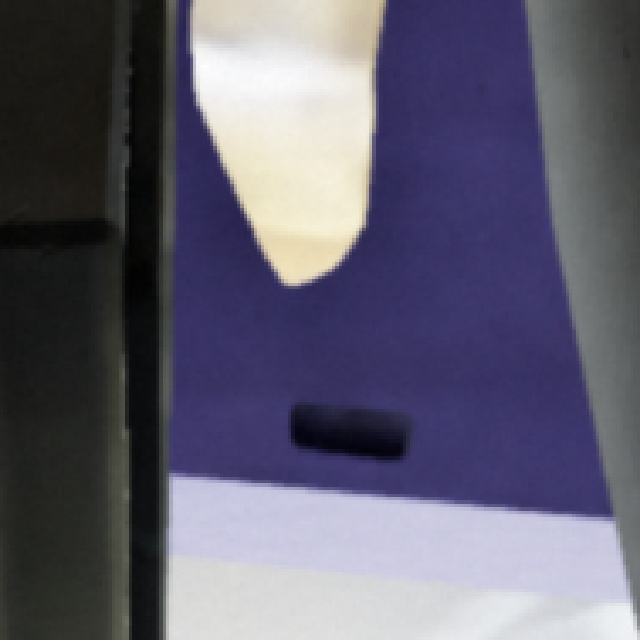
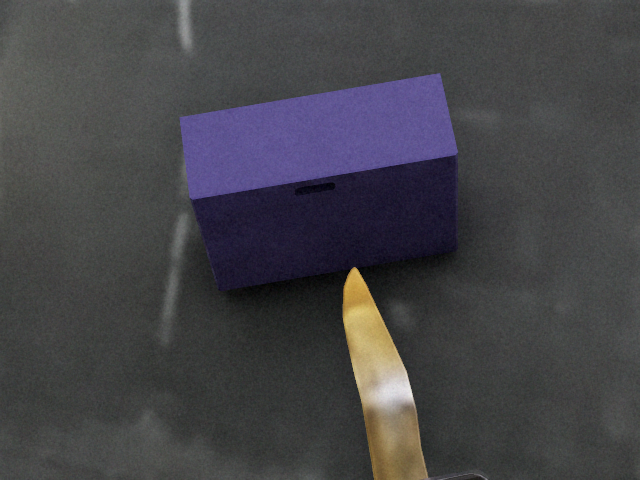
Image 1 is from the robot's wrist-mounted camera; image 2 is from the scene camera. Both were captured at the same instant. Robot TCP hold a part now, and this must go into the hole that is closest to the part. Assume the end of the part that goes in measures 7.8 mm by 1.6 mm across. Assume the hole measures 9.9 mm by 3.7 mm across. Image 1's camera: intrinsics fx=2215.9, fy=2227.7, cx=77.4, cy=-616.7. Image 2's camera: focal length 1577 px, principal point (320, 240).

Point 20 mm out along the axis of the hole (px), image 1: (370, 346)
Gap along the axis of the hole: 20 mm
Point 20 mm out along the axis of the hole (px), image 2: (327, 263)
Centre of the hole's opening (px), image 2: (314, 188)
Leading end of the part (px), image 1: (294, 282)
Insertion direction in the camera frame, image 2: [-0.15, -0.87, 0.47]
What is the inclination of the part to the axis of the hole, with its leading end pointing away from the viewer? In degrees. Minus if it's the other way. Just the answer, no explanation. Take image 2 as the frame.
-1
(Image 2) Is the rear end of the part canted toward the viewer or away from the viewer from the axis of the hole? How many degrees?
1° away
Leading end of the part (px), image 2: (352, 266)
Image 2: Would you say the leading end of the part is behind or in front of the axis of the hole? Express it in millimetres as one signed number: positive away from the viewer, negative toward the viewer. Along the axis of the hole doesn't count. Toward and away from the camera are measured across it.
4
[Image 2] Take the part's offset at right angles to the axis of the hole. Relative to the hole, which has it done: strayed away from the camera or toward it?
away
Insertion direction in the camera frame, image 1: [0.03, 0.66, 0.75]
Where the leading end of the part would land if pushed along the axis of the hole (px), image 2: (339, 193)
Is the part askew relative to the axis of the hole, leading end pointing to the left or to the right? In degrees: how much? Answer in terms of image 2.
1° left
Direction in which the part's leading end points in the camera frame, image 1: [0.04, 0.67, 0.74]
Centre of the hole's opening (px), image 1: (351, 431)
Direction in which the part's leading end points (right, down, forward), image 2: [-0.17, -0.87, 0.46]
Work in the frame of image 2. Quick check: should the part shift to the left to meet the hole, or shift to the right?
It should shift to the left.
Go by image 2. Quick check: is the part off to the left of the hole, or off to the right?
It's off to the right.
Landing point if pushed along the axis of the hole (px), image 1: (282, 371)
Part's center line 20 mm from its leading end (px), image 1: (303, 170)
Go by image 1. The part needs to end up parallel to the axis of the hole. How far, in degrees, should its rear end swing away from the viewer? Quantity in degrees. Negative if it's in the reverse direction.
-1
